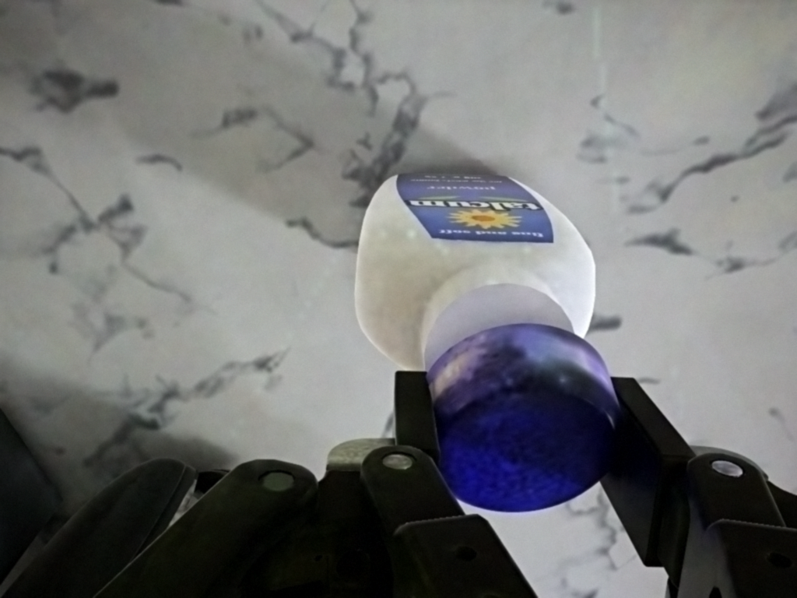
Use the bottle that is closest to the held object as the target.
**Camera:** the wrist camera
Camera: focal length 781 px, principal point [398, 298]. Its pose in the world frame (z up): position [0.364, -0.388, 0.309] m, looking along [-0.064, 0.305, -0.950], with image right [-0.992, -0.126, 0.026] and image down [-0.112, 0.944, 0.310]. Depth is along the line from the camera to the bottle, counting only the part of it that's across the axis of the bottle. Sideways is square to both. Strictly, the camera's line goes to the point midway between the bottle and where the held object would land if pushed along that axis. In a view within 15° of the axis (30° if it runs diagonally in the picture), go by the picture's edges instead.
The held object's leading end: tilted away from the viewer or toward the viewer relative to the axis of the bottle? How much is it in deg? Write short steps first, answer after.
If it were straight, the held object would be seen about 27° from end-on
It's seen about 44° from end-on
Its rear end leans 44 - 27 = 17° away from the viewer, so its leading end points toward the viewer
Answer: 17 degrees toward

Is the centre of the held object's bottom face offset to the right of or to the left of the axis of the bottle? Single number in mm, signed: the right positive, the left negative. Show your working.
Leading end at [513, 396], bottle at [500, 356]
Gap along the axis ≈ 20.6 mm
Pushed straight on, it lands at [499, 358]
Its miss has a component of 2.1 px to the left
Scale that way ≈ 4.25 px/mm
Offset = 2.1 / 4.25 = 0.5 mm
Answer: -0.5

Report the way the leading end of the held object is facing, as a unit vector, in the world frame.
[0.03, -0.32, -0.95]

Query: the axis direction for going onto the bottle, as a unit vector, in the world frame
[0.00, 0.00, -1.00]

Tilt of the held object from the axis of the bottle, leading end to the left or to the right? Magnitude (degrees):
7 degrees right

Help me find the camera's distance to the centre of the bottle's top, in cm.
18.6 cm

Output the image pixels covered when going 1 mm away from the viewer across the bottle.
3.9

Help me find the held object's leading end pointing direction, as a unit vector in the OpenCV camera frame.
[-0.02, -0.60, 0.80]

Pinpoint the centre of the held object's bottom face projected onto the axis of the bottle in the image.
[515, 393]

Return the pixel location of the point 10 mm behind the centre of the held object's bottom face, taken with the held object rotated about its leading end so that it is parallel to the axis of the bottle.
[522, 417]

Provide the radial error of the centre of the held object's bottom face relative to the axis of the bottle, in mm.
0.7
